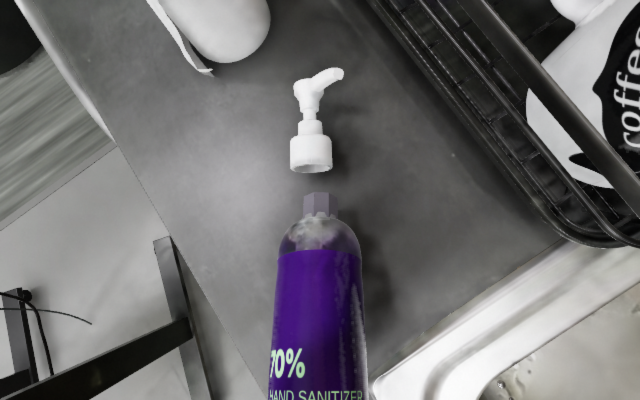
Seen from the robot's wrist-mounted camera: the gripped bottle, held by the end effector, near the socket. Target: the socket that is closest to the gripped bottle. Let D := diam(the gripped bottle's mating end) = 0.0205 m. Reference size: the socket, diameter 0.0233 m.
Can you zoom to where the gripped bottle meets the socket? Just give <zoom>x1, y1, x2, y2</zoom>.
<zoom>230, 140, 420, 330</zoom>
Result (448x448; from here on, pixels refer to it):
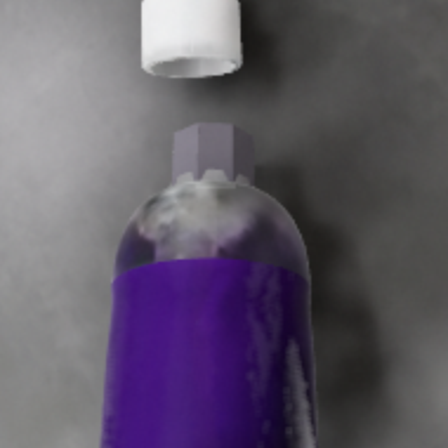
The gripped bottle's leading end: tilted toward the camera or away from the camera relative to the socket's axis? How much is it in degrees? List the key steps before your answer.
If it were straight, the gripped bottle would be seen about 83° from end-on
It's seen about 62° from end-on
Its rear end leans 83 - 62 = 21° toward the camera, so its leading end points away from the camera
Answer: Away, 21°
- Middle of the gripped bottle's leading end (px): (212, 142)
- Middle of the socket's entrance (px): (192, 67)
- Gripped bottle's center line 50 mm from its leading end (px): (211, 332)
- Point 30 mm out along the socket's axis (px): (196, 177)
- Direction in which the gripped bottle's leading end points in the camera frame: [0.01, -0.89, 0.46]
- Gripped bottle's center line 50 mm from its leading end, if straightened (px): (220, 337)
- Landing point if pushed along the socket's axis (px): (209, 61)
